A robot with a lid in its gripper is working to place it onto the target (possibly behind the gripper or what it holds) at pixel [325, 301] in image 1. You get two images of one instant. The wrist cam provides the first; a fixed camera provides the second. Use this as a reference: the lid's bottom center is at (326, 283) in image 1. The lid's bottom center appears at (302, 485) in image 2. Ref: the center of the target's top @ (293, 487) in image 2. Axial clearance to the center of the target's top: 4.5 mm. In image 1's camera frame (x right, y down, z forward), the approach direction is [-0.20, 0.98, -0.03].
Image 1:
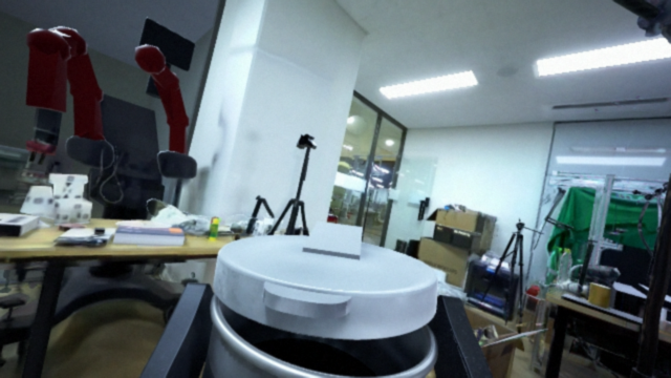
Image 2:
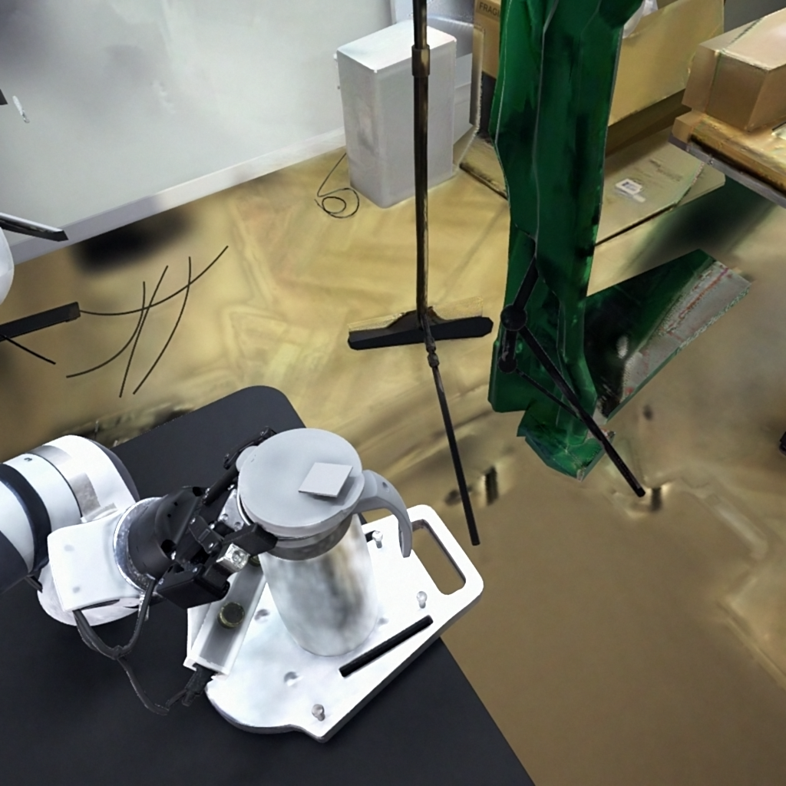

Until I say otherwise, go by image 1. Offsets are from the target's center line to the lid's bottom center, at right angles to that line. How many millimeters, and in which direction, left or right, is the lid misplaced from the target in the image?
1.4 mm, left

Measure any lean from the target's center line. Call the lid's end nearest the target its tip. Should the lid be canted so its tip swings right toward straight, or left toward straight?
Left

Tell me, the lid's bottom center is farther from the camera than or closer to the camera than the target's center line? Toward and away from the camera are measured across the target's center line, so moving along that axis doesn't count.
farther

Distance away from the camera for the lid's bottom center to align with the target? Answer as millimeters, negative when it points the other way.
-7.1

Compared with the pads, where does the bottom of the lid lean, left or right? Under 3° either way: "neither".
neither
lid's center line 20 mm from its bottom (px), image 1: (331, 236)
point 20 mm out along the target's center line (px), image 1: (336, 251)
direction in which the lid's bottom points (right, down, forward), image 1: [-0.12, 0.99, -0.04]
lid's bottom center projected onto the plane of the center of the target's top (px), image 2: (303, 488)
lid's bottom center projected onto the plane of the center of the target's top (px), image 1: (323, 294)
